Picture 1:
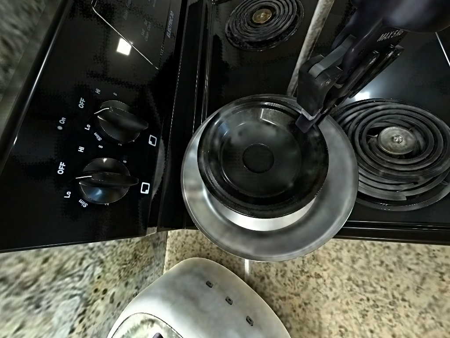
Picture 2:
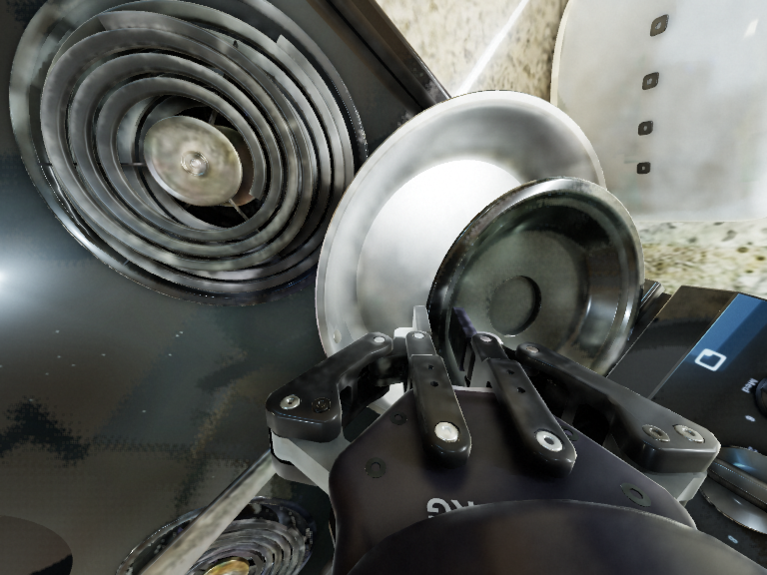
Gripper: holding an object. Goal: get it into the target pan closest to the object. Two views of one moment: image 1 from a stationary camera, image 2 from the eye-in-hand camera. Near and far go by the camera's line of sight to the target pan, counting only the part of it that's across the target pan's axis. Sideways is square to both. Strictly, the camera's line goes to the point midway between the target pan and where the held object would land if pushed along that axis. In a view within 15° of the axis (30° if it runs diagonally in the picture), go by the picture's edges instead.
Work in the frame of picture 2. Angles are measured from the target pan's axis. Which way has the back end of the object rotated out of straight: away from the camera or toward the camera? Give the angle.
Toward the camera, 7°

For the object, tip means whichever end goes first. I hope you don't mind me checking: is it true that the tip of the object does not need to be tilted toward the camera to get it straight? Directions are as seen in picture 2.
No

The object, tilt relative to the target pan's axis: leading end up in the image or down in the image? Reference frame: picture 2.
Down

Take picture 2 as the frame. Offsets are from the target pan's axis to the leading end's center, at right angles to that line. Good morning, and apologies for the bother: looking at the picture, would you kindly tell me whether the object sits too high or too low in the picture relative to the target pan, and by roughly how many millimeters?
Too low, by 2 mm

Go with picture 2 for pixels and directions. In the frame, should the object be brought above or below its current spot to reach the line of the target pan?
Above

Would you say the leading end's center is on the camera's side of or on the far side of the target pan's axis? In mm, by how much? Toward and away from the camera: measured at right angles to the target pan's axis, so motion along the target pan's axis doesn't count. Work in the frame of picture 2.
2 mm to the camera's side
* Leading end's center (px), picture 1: (257,159)
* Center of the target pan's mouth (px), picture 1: (258,166)
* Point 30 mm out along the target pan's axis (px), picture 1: (257,161)
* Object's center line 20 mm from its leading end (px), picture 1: (258,155)
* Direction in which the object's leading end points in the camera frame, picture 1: [0.14, 0.25, 0.96]
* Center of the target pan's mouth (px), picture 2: (483,288)
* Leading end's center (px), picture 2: (511,304)
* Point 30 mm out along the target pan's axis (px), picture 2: (507,300)
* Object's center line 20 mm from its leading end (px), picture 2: (530,313)
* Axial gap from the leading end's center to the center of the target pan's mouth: 37 mm
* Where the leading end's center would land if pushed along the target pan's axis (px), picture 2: (481,289)
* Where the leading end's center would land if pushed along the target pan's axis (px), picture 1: (259,165)

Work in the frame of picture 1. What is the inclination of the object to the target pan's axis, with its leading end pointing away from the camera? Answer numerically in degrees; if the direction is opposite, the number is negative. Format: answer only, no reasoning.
2

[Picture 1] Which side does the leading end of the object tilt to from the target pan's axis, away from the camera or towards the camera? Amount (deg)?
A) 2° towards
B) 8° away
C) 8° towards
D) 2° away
D
